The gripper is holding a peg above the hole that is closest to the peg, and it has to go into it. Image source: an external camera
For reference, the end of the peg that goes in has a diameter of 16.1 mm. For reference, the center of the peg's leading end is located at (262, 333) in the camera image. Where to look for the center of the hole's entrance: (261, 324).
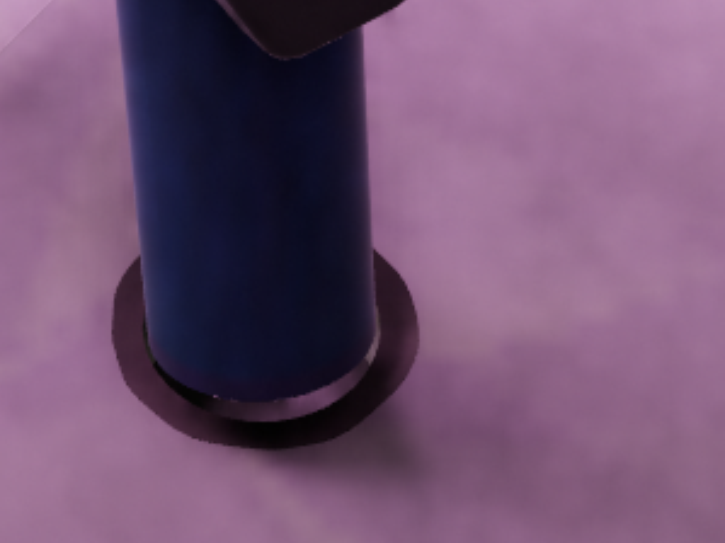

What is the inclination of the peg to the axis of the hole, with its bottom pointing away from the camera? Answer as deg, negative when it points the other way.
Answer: -14
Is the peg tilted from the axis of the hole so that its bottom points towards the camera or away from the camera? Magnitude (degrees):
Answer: 14° towards
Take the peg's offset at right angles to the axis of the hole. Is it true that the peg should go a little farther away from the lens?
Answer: Yes
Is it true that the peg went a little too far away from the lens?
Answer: No
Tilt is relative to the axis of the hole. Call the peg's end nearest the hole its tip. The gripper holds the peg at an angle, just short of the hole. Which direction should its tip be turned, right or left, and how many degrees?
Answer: Left, 3 degrees
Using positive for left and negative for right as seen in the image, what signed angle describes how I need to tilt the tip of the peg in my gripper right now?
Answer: 3°
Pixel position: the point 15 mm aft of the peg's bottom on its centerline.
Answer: (249, 155)
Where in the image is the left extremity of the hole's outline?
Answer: (141, 324)
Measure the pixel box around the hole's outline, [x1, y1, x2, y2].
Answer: [143, 233, 380, 421]
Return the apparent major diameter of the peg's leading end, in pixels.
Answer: 228
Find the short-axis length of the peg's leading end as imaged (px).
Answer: 140
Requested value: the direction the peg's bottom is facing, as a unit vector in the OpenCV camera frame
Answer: [0.08, 0.88, 0.47]
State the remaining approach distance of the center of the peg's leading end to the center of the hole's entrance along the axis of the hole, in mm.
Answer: 2.6 mm
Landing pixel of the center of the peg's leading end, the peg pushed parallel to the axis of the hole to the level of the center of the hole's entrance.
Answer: (262, 356)
